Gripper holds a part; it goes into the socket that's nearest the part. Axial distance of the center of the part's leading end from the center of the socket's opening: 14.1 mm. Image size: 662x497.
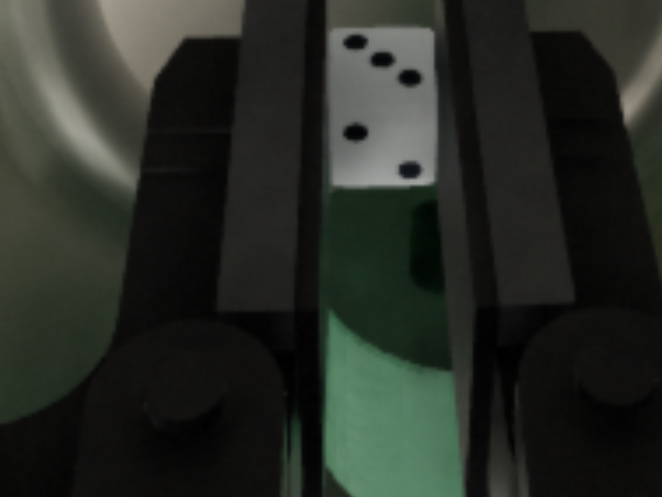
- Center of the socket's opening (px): x=473, y=244
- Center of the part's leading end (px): x=381, y=151
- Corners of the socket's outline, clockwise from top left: x=408, y=200, x=531, y=198, x=543, y=290, x=411, y=293
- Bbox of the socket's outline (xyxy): [408, 198, 543, 293]
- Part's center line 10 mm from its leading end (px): x=382, y=70
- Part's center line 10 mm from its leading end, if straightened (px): x=381, y=64
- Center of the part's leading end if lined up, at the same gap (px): x=477, y=132
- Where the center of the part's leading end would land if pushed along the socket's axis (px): x=382, y=264
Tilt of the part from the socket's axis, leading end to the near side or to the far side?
Far side
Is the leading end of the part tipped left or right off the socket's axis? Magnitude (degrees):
0°
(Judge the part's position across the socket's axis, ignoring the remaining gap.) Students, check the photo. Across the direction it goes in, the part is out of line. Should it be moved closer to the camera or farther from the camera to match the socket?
Farther
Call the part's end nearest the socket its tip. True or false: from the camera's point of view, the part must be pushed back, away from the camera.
True
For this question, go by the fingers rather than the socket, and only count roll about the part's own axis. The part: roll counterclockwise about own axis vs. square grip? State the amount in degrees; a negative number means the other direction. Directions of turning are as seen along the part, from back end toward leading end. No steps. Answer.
-1
